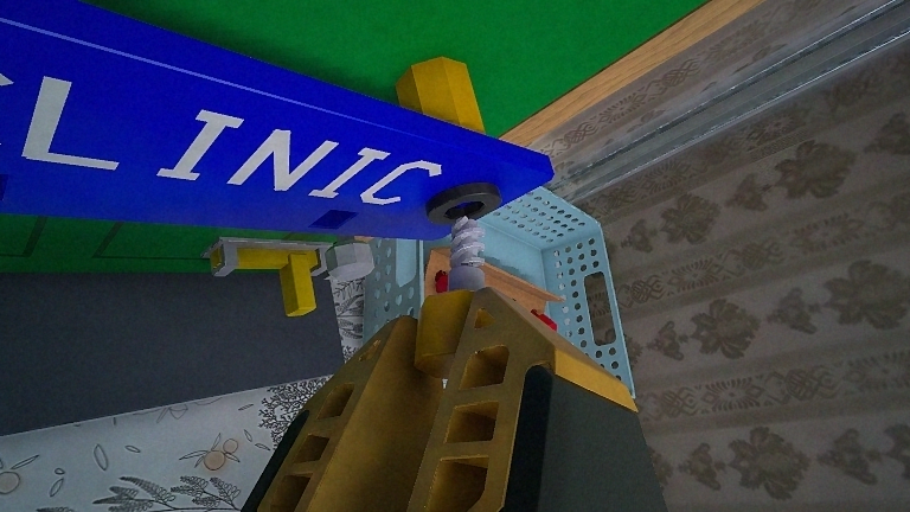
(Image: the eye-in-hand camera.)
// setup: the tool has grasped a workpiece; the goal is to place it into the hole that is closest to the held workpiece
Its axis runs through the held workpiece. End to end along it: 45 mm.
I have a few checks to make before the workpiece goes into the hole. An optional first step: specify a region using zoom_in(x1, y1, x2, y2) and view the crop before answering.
zoom_in(350, 130, 560, 340)
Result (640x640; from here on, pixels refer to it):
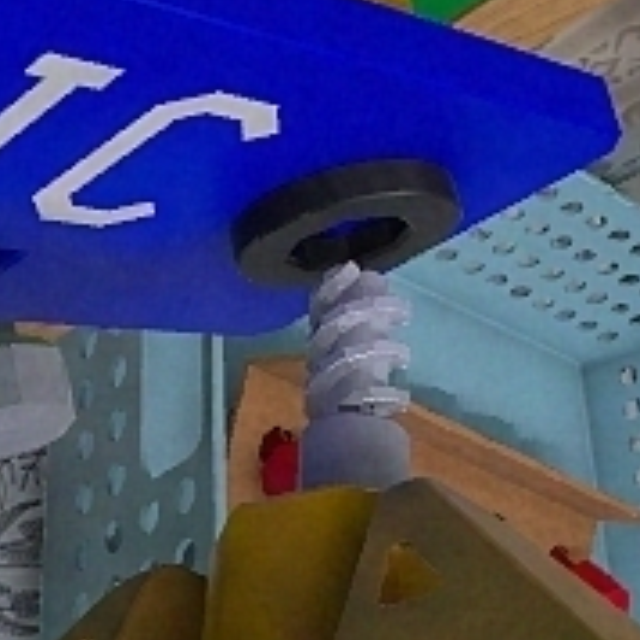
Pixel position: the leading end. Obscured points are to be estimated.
(360,284)
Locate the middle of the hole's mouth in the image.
(350,244)
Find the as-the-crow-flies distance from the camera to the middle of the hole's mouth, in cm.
15.1 cm
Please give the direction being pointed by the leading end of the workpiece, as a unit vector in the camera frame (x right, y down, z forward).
[0.04, -0.87, 0.50]
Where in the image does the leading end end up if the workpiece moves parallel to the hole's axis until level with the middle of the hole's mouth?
(347,234)
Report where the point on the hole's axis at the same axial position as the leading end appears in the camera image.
(362,293)
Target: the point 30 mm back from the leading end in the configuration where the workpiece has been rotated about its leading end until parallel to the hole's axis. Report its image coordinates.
(436,577)
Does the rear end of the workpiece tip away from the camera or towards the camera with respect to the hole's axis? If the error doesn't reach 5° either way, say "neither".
towards
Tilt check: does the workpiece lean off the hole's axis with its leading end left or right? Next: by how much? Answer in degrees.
right, 14°
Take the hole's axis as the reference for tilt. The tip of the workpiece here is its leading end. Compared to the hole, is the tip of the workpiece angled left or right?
Right.
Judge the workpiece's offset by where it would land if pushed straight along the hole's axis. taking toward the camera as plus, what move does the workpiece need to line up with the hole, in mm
-3 mm
